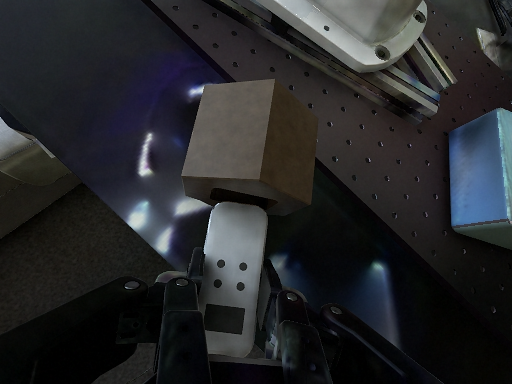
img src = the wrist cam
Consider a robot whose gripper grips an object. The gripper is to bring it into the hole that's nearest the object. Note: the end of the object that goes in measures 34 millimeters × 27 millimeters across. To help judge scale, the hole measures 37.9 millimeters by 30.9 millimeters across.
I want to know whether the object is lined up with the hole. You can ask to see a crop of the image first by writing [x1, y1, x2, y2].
[90, 104, 370, 384]
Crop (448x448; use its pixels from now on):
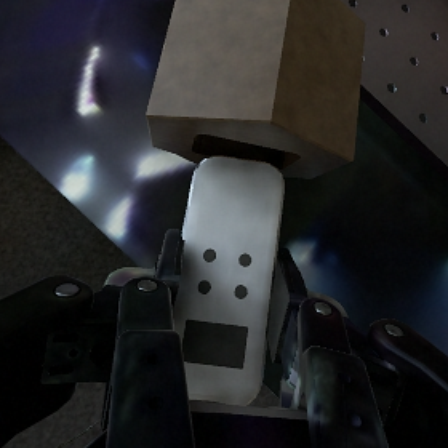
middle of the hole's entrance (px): [243, 153]
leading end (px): [241, 165]
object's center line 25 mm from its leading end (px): [232, 228]
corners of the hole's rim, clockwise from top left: [195, 132], [305, 155], [280, 170], [190, 152]
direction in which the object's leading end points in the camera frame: [0.13, -0.94, 0.31]
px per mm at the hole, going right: 2.7
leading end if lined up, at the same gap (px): [242, 158]
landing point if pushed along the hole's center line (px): [242, 160]
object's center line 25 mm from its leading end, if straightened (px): [230, 228]
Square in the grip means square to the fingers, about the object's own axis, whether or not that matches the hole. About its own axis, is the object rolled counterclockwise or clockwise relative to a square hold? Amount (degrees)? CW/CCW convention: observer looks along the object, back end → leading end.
counterclockwise, 7°
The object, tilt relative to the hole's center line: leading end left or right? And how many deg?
left, 1°
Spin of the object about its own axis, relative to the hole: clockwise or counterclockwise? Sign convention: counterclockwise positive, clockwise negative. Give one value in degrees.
9
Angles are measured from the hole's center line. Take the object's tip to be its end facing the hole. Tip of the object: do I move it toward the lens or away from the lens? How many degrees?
Toward the lens, 2°
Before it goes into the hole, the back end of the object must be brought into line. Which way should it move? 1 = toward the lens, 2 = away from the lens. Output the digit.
2
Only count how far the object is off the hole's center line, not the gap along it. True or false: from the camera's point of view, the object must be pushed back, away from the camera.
False
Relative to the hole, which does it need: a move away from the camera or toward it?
toward
